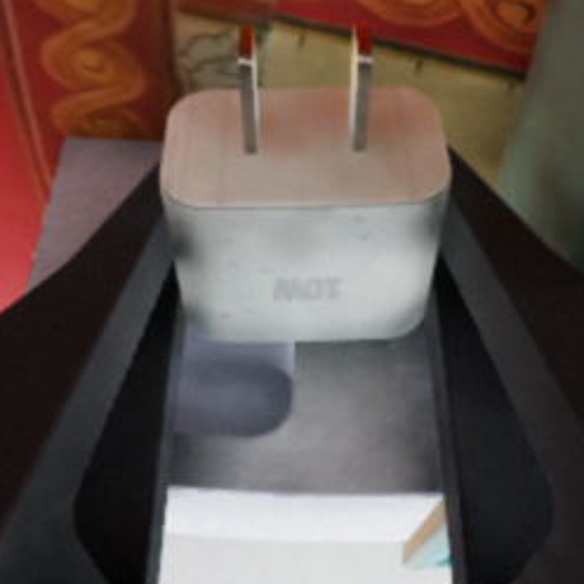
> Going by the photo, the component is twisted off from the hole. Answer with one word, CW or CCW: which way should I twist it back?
CW
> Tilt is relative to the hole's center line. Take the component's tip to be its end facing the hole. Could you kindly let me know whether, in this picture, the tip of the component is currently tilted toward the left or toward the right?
The tip is tilted toward the left.
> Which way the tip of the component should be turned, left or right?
It should be turned to the right.
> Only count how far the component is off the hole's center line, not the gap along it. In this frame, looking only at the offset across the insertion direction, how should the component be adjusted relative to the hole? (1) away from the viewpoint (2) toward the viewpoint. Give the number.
2
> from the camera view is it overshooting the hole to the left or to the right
to the right
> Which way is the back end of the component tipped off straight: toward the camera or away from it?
The back end is tipped away from the camera.
